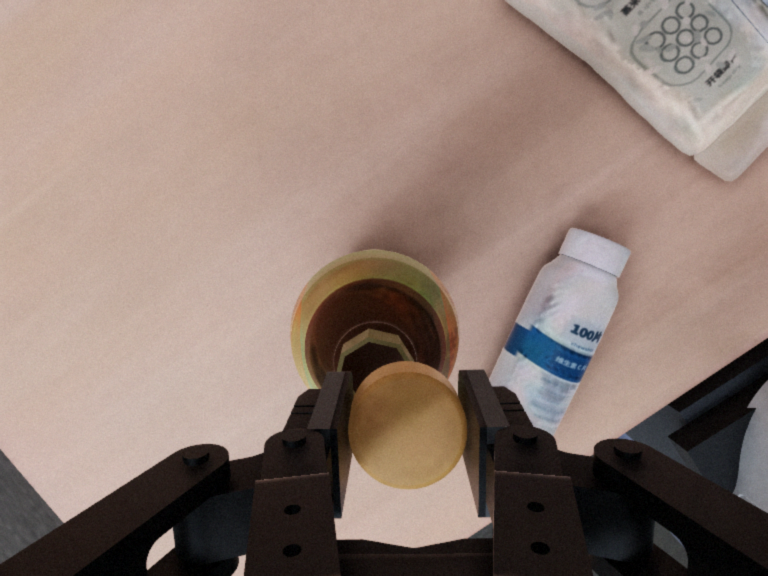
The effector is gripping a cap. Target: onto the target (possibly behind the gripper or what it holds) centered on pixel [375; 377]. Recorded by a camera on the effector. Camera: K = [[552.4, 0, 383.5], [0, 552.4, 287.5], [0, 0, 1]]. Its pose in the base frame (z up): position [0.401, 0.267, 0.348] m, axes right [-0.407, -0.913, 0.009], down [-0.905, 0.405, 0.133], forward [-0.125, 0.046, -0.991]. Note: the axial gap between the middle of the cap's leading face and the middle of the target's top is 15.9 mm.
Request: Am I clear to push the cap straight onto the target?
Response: Not yet. Tilt the cap's rear end 5° further from the camera, pivoting on its leading end. Shift the cap 8.3 mm to the left and 6.4 mm nearer to the camera. Then slide it straight on.
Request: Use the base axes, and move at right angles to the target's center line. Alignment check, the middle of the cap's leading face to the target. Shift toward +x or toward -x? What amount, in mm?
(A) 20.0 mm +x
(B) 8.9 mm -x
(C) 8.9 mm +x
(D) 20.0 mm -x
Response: C
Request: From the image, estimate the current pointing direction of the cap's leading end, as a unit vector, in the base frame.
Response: [-0.08, 0.01, -1.00]
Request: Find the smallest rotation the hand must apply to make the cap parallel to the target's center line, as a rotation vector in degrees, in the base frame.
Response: [0, -5, 0]
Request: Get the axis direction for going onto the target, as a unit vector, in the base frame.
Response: [0.00, 0.00, -1.00]
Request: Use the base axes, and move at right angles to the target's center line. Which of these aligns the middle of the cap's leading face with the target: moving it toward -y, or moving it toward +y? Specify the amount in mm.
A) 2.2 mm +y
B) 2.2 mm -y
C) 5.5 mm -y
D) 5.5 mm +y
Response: D
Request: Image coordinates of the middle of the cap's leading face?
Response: [405, 414]
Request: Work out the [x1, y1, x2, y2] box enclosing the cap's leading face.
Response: [350, 360, 461, 468]
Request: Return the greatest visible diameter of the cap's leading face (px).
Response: 110 px
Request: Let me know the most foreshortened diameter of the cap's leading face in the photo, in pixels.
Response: 108 px
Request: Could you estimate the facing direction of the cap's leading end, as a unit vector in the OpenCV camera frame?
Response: [0.02, -0.06, 1.00]
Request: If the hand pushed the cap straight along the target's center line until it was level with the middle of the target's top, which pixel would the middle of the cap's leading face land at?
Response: [403, 396]
